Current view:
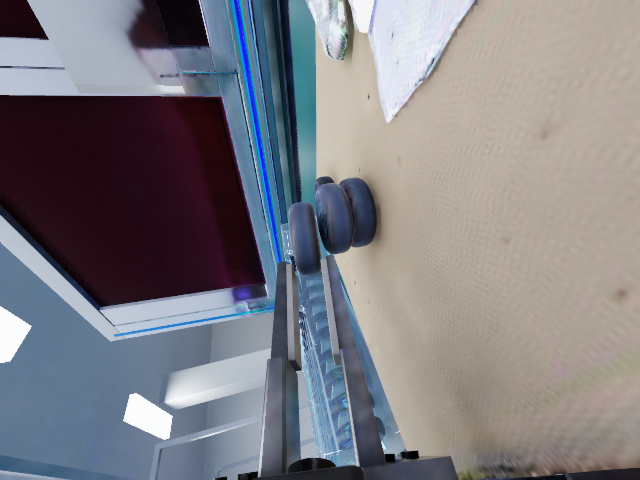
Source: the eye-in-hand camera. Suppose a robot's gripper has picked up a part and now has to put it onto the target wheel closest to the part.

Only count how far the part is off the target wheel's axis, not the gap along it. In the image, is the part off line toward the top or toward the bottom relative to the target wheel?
Toward the bottom

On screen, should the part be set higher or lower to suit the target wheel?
higher

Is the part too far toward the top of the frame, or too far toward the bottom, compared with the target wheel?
Too far toward the bottom

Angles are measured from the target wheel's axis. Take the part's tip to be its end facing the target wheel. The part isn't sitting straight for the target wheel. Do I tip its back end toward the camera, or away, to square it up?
Toward

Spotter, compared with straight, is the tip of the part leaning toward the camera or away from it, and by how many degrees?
Toward the camera, 10°

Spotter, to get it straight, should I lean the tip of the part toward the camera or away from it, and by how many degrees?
Away from the camera, 10°
